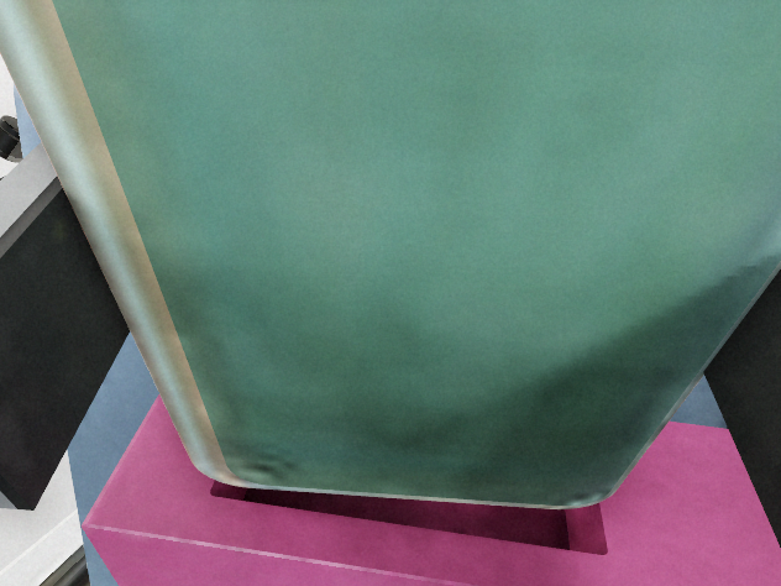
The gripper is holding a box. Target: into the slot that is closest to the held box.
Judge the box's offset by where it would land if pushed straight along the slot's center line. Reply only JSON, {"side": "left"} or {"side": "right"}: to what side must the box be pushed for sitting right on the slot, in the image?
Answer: {"side": "right"}

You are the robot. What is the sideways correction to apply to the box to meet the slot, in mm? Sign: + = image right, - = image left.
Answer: +2.0 mm

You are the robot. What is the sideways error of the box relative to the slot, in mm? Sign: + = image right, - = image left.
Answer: -2.0 mm

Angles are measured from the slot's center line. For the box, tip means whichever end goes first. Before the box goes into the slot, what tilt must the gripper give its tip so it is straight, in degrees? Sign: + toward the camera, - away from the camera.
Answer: +6.2°

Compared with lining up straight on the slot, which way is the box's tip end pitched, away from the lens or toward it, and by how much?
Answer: Away from the lens, 6.2°

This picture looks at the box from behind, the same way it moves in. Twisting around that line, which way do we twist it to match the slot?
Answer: Clockwise.

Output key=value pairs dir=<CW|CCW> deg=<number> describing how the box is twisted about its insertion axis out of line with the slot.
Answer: dir=CCW deg=4.6

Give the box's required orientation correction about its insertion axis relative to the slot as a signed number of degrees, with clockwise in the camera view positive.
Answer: 4.6°
